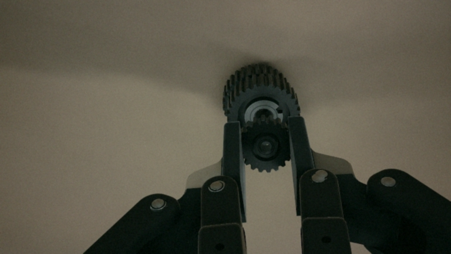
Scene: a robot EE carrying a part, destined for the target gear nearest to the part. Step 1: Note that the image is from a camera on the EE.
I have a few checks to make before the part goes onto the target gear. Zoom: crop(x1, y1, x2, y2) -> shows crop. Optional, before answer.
crop(200, 20, 350, 170)
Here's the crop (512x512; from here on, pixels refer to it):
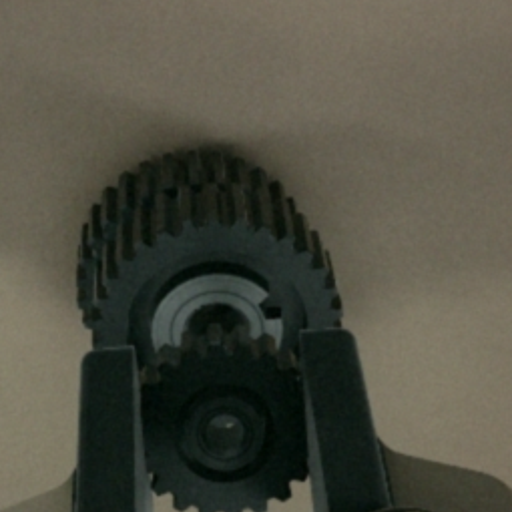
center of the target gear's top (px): (216, 331)
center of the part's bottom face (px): (222, 410)
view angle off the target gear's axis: 31°
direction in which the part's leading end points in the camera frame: [0.06, -0.25, 0.97]
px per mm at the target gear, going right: 7.8
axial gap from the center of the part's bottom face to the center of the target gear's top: 13.4 mm
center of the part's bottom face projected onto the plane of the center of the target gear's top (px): (217, 353)
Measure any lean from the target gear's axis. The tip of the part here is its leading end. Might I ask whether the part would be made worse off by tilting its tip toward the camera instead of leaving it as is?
No
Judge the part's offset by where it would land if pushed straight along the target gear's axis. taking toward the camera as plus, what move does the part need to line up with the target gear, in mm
+3.4 mm
